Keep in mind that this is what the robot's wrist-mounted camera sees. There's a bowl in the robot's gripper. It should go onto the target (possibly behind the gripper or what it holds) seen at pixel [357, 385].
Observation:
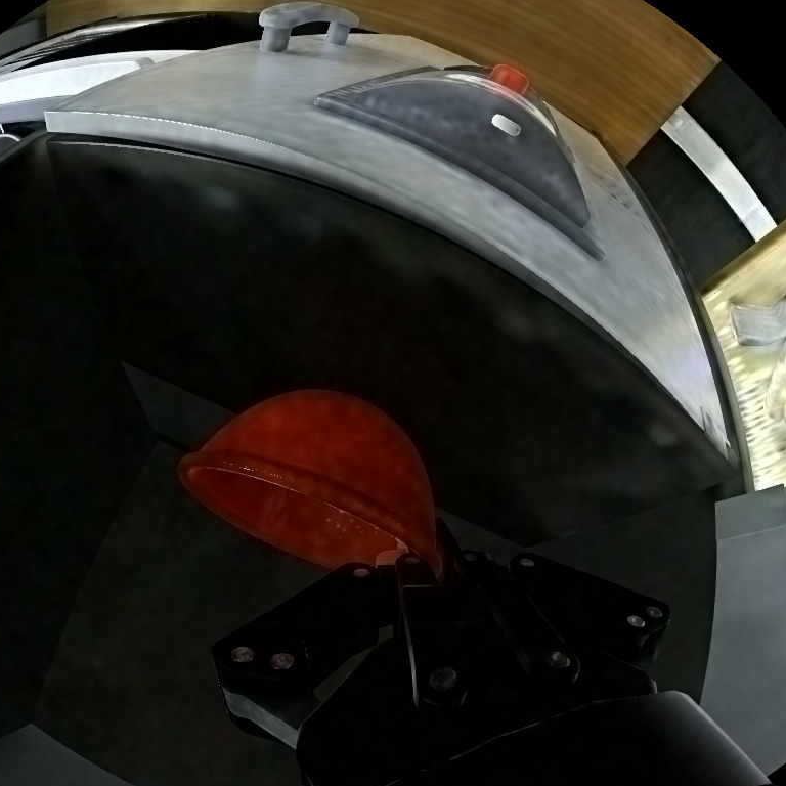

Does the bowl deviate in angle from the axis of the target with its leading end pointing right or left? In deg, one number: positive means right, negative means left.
-1.4
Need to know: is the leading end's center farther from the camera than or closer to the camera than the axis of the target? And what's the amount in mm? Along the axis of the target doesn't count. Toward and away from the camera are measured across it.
28.7 mm farther
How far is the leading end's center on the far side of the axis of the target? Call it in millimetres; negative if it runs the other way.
28.7
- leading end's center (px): [346, 429]
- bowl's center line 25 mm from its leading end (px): [326, 477]
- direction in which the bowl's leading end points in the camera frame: [0.34, -0.86, 0.38]
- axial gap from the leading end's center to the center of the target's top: 4.2 mm
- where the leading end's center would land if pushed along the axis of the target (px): [349, 421]
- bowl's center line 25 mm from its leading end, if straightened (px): [325, 477]
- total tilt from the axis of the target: 1.4°
